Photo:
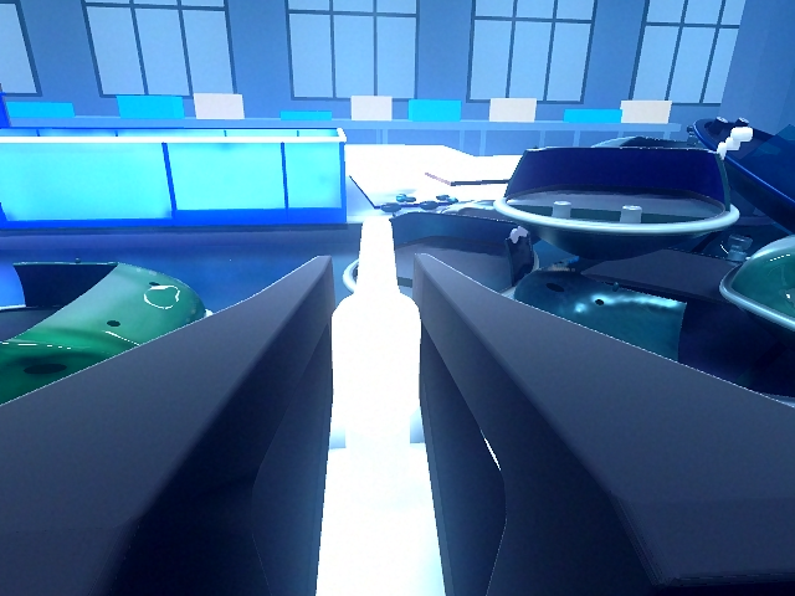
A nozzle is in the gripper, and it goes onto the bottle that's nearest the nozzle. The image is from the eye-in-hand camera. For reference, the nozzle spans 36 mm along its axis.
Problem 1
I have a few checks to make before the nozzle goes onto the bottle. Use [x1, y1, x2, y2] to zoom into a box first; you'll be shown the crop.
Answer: [240, 140, 620, 520]
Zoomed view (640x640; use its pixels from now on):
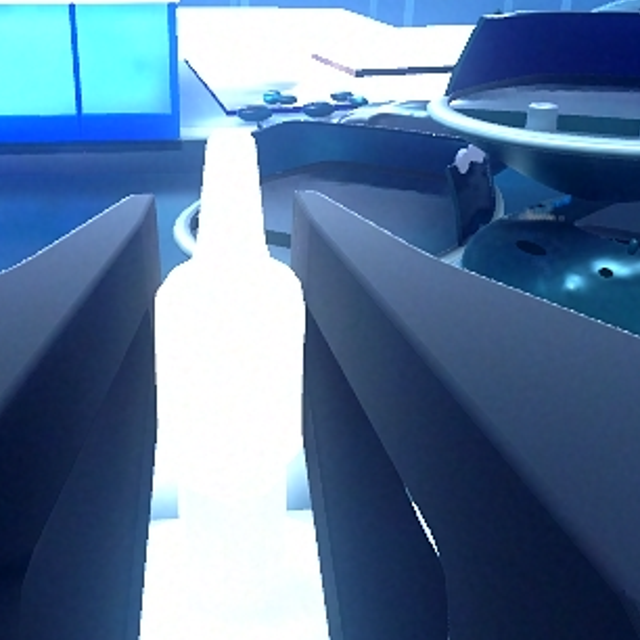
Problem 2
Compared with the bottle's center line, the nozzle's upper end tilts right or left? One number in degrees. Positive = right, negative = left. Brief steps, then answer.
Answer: Lower end at (230, 434)
30 mm back along its center line: (223, 190)
If it were straight, that would be at (229, 186)
The difference has a component of 6.1 px left
At about 9.75 px/mm, that's 6.1 / 9.75 = 0.6 mm
Its upper end leans asin(0.6 / 30) = 1° that way, so its lower end points right
Answer: -1
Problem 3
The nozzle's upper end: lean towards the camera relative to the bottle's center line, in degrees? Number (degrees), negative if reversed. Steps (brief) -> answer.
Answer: Lower end at (230, 434)
30 mm back along its center line: (223, 190)
If it were straight, that would be at (229, 186)
The difference has a component of 2.9 px towards the camera
At about 2.71 px/mm, that's 2.9 / 2.71 = 1.1 mm
Its upper end leans asin(1.1 / 30) = 2° that way, so its lower end points away from the camera
Answer: 2
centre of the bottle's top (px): (231, 466)
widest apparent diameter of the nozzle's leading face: 147 px
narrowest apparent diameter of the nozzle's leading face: 87 px
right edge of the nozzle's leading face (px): (303, 432)
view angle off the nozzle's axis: 55°
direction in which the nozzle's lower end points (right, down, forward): [0.01, 0.92, 0.40]
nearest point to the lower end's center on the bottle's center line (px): (230, 434)
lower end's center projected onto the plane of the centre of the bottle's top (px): (230, 466)
